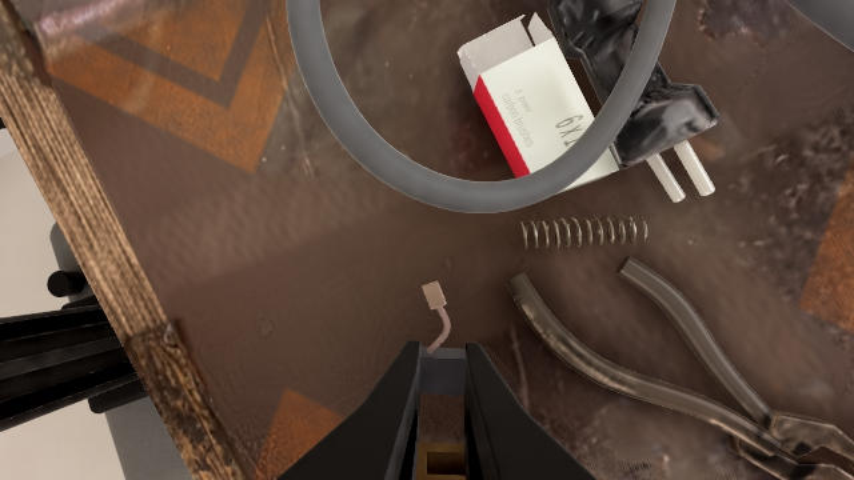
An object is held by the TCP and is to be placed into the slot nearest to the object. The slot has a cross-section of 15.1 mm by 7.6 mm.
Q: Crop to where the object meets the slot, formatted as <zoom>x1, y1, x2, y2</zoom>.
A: <zoom>270, 160, 590, 480</zoom>
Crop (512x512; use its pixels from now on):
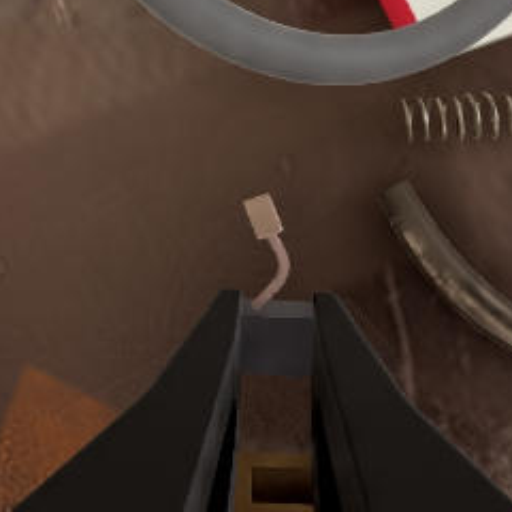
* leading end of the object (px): (276, 367)
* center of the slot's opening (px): (295, 485)
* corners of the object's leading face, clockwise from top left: (239, 355), (318, 360), (316, 379), (234, 374)
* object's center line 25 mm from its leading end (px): (274, 215)
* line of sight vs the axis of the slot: 44°
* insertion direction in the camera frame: [0.01, 0.94, 0.35]
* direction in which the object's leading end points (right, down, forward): [0.02, 0.96, 0.29]
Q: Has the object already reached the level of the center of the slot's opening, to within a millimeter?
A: no
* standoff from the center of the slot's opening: 25.2 mm
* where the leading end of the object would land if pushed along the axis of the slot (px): (275, 493)
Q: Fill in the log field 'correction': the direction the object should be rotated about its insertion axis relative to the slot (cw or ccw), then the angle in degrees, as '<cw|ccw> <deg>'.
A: ccw 5
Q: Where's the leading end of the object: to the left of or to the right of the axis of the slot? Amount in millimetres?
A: left, 3.3 mm
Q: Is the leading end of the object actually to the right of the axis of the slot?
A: no
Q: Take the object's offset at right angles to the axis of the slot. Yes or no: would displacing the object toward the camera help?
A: No
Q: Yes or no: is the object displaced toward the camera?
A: Yes
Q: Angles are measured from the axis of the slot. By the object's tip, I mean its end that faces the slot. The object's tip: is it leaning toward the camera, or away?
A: toward
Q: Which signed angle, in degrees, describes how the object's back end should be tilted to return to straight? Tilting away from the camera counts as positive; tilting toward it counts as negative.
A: -4°
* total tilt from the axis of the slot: 4°
